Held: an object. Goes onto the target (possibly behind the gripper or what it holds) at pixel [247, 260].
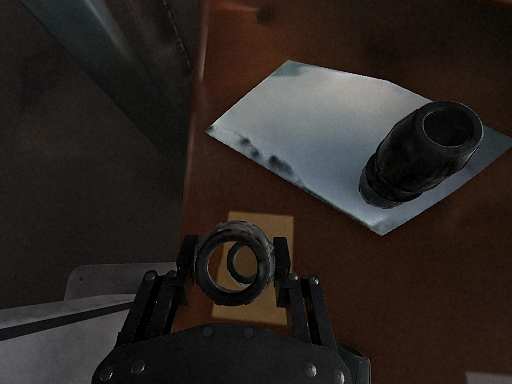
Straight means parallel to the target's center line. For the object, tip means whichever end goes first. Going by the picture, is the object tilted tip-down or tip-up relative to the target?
tip-up

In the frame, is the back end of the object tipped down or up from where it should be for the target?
down

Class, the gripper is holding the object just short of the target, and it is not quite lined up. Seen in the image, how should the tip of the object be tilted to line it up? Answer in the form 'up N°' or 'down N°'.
down 8°

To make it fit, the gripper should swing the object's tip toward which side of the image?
Right

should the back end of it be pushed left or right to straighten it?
left
